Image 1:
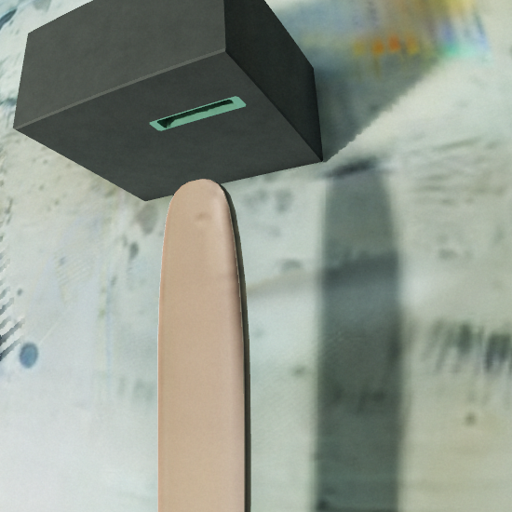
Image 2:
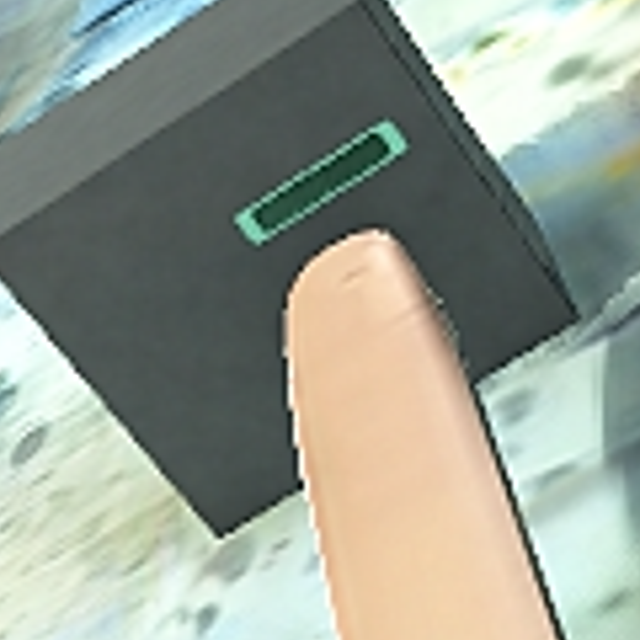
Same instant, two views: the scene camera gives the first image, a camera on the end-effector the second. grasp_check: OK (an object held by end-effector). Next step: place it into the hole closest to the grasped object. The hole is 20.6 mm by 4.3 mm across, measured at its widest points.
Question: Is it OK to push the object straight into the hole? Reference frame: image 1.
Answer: Not yet. Tilt the object's rear end 3 degrees to the near side, pivoting on its leading end. Shift the object 1 mm left and 2 mm to the near side. Then slide it straight in.
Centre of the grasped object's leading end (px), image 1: (198, 182)
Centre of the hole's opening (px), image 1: (196, 114)
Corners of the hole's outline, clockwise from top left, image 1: (155, 121), (230, 98), (238, 107), (165, 128)
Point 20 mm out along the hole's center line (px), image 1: (196, 190)
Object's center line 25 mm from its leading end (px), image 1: (201, 288)
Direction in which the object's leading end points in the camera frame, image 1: [-0.01, -0.98, 0.21]
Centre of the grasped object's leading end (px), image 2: (340, 254)
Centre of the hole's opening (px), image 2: (321, 183)
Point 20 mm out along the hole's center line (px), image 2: (337, 248)
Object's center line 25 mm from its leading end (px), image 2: (369, 356)
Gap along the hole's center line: 17 mm
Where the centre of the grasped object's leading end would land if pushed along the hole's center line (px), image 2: (326, 198)
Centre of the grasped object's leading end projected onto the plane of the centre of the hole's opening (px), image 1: (198, 119)
